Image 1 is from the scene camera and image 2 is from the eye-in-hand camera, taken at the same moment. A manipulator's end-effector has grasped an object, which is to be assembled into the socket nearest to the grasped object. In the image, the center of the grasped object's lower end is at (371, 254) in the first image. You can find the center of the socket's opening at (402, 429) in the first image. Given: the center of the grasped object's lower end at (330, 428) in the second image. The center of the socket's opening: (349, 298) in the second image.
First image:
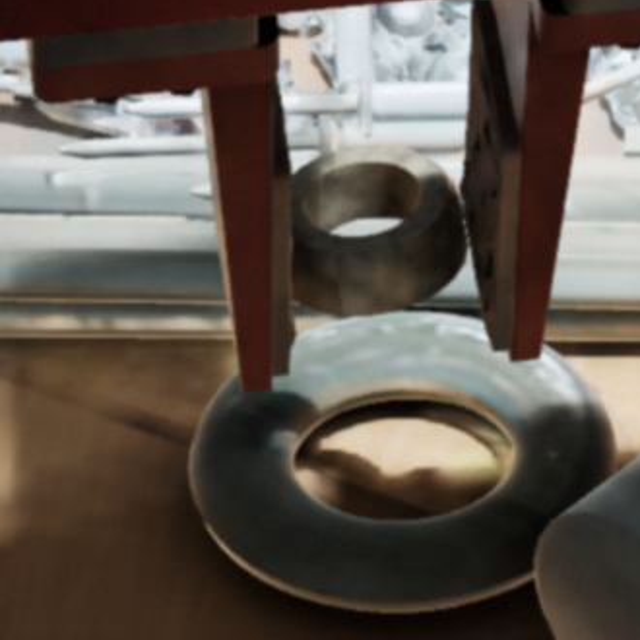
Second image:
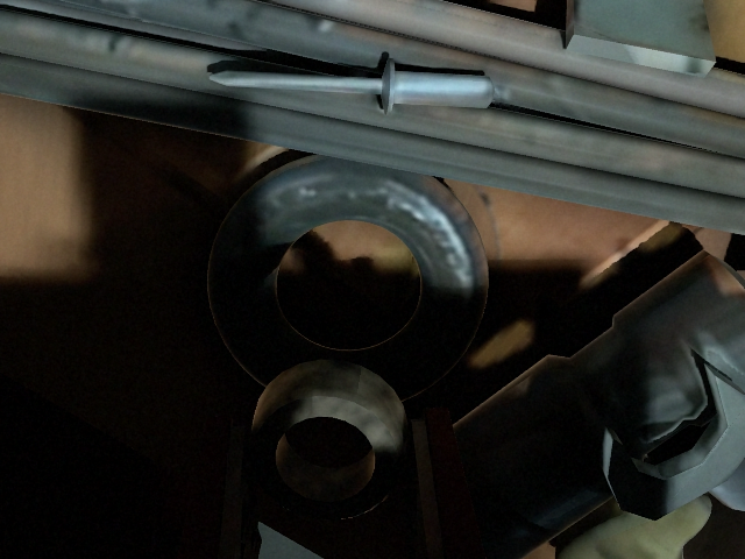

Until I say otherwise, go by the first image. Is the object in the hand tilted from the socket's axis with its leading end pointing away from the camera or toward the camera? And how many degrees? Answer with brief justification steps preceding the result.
If it were straight, the object would be seen about 51° from end-on
It's seen about 52° from end-on
Its back end leans 52 - 51 = 1° away from the camera, so its leading end points toward the camera
Answer: Toward, 1°
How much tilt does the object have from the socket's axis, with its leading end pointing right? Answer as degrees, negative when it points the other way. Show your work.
Leading end at (371, 254)
10 mm back along its center line: (360, 187)
If it were straight, that would be at (367, 187)
The difference has a component of 7.3 px left
At about 8.65 px/mm, that's 7.3 / 8.65 = 0.8 mm
Its back end leans asin(0.8 / 10) = 5° that way, so its leading end points right
Answer: 5
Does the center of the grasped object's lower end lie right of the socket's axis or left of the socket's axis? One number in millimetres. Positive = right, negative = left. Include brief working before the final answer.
Leading end at (371, 254), socket at (402, 429)
Gap along the axis ≈ 32.6 mm
Pushed straight in, it lands at (382, 465)
Its miss has a component of 21.3 px left
Scale that way ≈ 8.3 px/mm
Offset = 21.3 / 8.3 = 2.6 mm
Answer: -2.6
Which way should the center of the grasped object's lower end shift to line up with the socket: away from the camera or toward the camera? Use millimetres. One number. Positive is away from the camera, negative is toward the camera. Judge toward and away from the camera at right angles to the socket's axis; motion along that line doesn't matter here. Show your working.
The first image: leading end at (371, 254), socket at (402, 429)
The second image: leading end at (330, 428), socket at (349, 298)
Let g be the gap along the axis, d the offset away from the first image's camera, and s the offset to the right in the first image
s ≈ -2.6 mm
In the first image it looks 20.6 mm out along the axis: 0.76 g + 0.65 d = 20.6
In the second image it looks 19.1 mm out along the axis: 0.41 g - 0.91 d + 0.1 s = 19.1
Solving: g = 32.7 mm, d = -6.5 mm
Answer: 6.5
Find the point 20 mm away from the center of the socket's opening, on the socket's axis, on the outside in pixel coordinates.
(395, 301)
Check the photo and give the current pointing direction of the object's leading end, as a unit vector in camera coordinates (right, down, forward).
[0.09, 0.78, 0.62]
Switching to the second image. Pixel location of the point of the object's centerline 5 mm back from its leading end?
(327, 446)
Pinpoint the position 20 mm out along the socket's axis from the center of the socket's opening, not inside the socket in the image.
(350, 350)
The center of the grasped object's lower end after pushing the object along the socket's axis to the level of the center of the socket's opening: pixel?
(332, 330)
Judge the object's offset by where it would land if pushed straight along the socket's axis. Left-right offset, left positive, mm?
3.1 mm
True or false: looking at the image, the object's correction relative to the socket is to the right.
True
